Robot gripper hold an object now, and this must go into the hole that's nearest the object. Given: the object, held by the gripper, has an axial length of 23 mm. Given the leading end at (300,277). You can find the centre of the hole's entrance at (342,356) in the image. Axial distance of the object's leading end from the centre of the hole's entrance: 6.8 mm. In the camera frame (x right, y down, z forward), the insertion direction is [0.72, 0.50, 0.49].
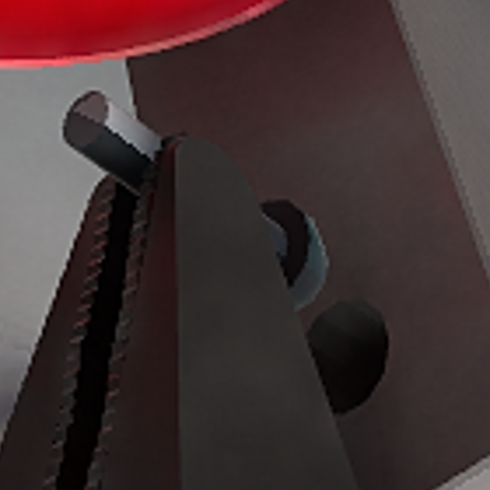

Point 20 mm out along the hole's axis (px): (138,237)

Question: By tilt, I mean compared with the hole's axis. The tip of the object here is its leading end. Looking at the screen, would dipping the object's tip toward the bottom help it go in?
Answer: No

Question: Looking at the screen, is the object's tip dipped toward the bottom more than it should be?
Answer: Yes
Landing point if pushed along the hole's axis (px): (365,316)
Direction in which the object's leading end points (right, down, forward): [0.68, 0.56, 0.48]
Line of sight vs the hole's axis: 46°
